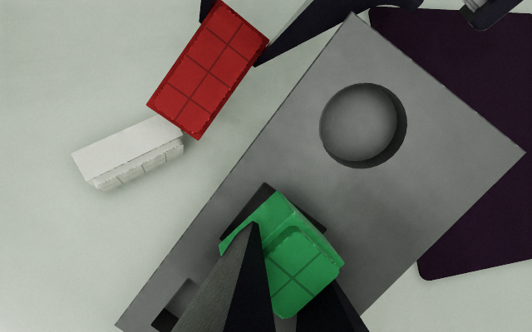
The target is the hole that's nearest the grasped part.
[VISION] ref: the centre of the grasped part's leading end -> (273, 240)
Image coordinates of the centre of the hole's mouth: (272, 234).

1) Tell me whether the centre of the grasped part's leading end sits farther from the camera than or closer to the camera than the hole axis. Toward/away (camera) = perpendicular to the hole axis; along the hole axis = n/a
Closer

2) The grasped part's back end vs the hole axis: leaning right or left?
Right

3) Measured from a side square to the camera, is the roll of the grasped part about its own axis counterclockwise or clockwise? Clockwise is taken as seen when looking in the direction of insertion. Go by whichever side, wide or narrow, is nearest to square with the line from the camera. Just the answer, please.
Counterclockwise

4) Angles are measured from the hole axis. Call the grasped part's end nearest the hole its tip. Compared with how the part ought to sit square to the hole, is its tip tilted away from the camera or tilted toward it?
Toward it

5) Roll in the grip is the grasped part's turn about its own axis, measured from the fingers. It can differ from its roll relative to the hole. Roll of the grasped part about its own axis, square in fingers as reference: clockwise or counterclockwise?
Clockwise

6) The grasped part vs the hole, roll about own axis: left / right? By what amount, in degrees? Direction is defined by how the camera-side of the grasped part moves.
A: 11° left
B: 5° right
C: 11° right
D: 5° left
C

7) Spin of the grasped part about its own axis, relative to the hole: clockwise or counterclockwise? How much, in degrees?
Clockwise, 11°
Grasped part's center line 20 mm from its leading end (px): (288, 271)
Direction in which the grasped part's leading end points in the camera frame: [-0.25, -0.33, 0.91]
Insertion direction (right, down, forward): [0.10, -0.23, 0.97]
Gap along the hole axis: 10.4 mm
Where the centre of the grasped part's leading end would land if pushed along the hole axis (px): (275, 230)
